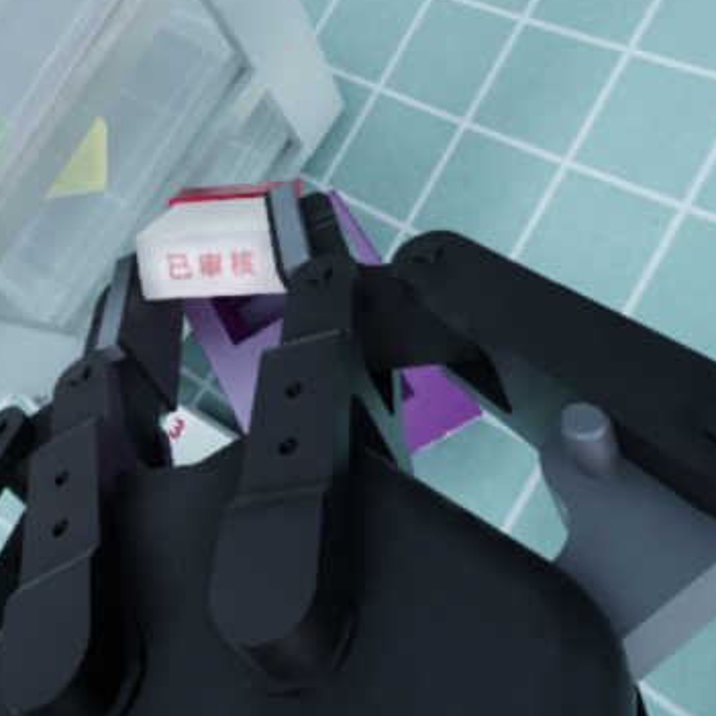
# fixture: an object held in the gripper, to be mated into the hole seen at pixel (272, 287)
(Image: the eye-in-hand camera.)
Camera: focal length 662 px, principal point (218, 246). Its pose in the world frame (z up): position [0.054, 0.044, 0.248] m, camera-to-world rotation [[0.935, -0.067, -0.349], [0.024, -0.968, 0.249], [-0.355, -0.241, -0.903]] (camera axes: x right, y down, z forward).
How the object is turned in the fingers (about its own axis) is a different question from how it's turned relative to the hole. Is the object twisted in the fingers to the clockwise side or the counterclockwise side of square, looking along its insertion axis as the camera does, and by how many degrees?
the clockwise side, 20.4 degrees
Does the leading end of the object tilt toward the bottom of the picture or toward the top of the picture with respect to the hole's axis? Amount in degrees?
Up, 28.3°
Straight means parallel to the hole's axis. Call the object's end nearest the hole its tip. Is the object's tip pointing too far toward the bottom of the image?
No
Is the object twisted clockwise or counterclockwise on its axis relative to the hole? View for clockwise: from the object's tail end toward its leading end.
Clockwise
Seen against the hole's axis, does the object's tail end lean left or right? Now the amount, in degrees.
Right, 9.6°
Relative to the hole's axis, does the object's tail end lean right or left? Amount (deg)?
Right, 9.6°
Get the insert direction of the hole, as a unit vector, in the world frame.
[0.00, 0.00, -1.00]
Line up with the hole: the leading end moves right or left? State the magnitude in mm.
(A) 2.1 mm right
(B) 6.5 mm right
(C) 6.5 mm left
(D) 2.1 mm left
B
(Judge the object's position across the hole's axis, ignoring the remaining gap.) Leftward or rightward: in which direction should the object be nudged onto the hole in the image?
Rightward
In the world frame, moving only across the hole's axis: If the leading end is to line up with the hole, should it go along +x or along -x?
+x
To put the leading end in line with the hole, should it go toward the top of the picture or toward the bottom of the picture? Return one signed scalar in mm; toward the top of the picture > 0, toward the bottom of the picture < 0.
-22.9
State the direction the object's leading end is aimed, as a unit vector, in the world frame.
[-0.18, 0.47, -0.86]
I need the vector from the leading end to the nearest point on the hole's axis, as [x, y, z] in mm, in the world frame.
[7.1, -22.7, 0.0]
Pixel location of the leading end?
(243, 211)
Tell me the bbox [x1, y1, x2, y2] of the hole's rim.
[206, 227, 343, 347]
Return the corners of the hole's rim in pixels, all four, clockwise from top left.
(206, 294), (310, 227), (343, 279), (234, 347)
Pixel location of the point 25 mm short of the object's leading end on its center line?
(233, 228)
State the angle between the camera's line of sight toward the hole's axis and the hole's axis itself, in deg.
19.6°
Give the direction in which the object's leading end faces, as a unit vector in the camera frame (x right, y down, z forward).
[0.15, -0.23, 0.96]
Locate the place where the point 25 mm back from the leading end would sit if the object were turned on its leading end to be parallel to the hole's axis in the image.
(215, 186)
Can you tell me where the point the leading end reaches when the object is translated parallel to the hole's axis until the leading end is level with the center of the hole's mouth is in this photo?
(251, 219)
